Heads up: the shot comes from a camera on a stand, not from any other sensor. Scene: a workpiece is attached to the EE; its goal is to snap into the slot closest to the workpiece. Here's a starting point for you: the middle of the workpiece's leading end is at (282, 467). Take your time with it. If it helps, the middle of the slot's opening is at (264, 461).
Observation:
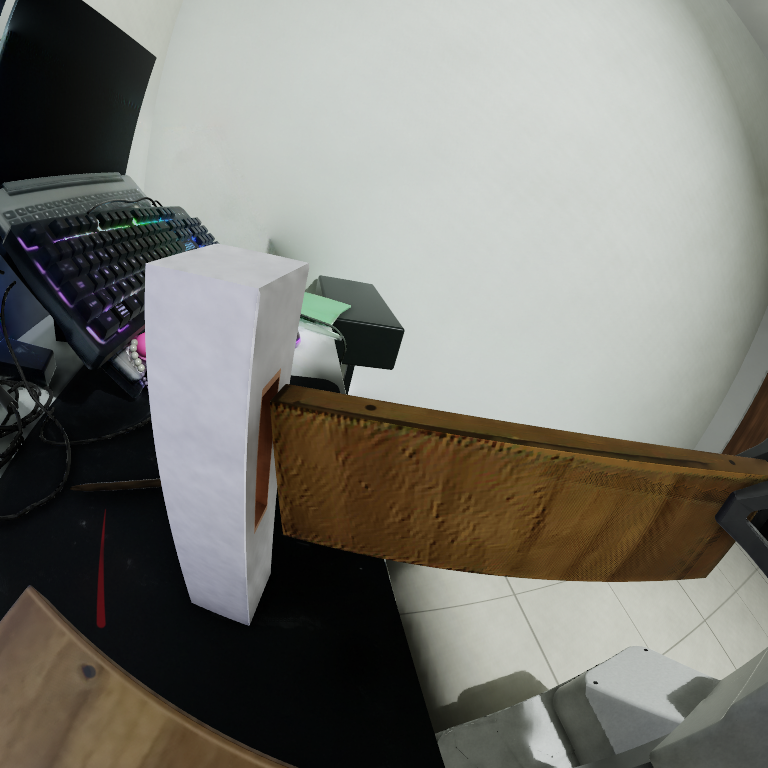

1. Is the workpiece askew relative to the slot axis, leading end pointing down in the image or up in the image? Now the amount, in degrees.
4° down

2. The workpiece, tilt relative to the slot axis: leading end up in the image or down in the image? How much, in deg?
4° down

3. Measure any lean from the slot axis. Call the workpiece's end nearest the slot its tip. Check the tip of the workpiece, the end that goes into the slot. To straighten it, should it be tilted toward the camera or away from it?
Toward the camera

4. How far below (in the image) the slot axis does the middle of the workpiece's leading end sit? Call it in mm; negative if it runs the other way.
0.0

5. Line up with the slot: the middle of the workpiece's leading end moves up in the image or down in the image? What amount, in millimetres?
0.0 mm
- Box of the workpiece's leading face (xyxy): [269, 383, 293, 535]
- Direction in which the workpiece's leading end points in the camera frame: [-0.98, -0.16, 0.12]
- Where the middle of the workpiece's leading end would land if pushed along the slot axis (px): (264, 461)
